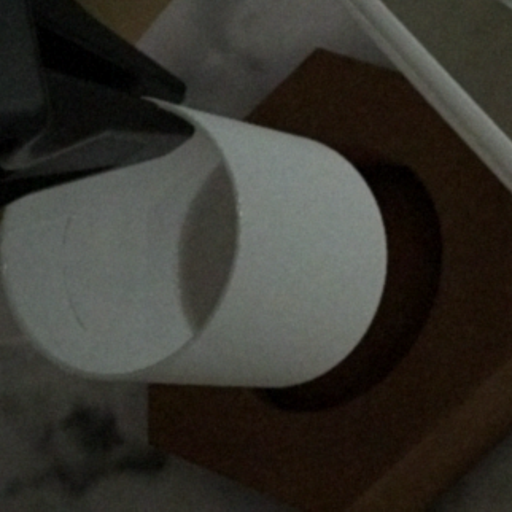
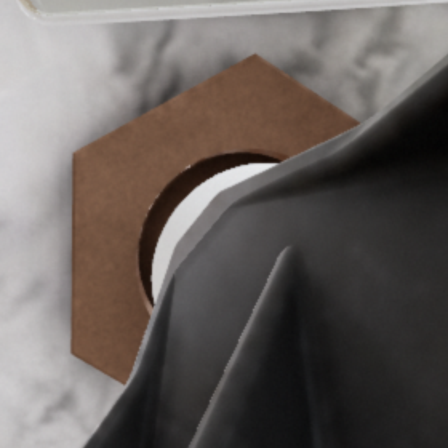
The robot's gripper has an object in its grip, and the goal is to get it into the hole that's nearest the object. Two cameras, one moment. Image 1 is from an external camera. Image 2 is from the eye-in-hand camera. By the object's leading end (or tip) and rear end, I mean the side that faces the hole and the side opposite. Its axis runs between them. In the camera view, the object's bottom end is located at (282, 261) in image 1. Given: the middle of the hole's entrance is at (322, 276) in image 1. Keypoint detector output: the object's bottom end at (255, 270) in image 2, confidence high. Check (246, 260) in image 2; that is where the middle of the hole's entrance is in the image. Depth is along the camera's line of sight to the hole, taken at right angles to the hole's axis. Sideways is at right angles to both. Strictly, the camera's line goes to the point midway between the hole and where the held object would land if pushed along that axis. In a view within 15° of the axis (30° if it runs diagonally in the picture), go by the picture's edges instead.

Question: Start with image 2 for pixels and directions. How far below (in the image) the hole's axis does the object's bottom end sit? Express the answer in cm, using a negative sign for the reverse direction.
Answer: 0.08
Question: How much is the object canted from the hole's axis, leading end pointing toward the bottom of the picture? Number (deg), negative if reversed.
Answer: -7
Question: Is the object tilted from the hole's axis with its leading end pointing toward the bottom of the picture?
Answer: No
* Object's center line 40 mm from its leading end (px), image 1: (147, 244)
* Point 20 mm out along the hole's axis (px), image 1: (256, 242)
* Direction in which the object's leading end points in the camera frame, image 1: [0.50, 0.09, 0.86]
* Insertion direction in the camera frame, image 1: [0.53, 0.31, 0.79]
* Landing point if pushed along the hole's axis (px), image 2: (247, 264)
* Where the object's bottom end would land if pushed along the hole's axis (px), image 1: (320, 280)
